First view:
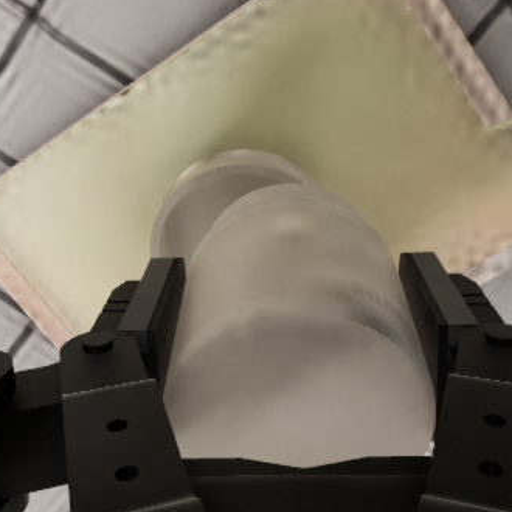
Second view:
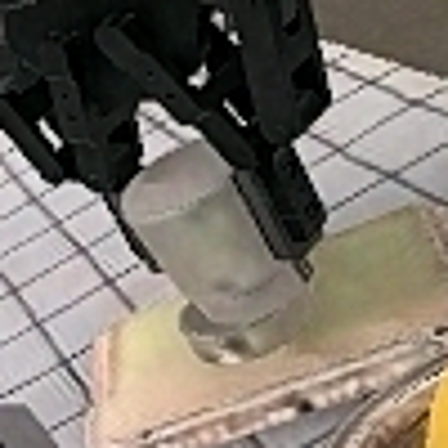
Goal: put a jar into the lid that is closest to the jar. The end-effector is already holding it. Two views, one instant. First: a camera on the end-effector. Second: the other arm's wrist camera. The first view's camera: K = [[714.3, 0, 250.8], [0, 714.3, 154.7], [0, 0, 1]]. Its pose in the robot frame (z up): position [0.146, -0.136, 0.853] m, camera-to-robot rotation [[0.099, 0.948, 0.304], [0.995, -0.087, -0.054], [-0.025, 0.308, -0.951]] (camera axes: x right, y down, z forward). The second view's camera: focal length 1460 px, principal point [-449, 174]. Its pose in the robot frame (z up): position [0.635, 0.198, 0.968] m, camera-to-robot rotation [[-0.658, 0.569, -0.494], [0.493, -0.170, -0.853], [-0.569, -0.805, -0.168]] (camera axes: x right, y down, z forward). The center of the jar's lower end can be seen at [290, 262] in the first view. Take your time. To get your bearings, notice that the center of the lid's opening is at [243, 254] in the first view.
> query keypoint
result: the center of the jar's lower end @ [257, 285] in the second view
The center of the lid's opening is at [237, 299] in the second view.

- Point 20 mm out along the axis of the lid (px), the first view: [240, 293]
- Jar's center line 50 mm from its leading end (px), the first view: [297, 411]
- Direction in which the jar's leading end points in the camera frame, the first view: [0.02, -0.38, 0.92]
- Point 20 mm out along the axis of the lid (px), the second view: [211, 257]
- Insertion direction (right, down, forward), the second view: [0.57, 0.80, 0.17]
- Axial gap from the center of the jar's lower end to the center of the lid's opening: 0.56 cm
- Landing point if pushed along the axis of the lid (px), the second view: [264, 297]
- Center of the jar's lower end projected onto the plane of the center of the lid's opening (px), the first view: [289, 252]
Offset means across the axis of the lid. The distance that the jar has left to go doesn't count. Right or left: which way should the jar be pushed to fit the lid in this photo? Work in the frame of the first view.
It should be pushed to the left.
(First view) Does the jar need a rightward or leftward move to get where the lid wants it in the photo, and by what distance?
Leftward, 11.3 mm
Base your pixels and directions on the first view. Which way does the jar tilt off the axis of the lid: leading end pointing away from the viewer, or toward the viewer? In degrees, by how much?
Toward, 5°
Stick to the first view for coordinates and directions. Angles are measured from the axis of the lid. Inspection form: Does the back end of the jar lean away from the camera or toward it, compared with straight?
The back end leans 5° away from the camera.
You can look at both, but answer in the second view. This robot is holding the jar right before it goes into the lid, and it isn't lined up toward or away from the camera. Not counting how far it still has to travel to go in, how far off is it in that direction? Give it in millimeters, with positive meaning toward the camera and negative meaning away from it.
+7.7 mm
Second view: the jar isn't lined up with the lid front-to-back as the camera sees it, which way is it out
forward, toward the camera
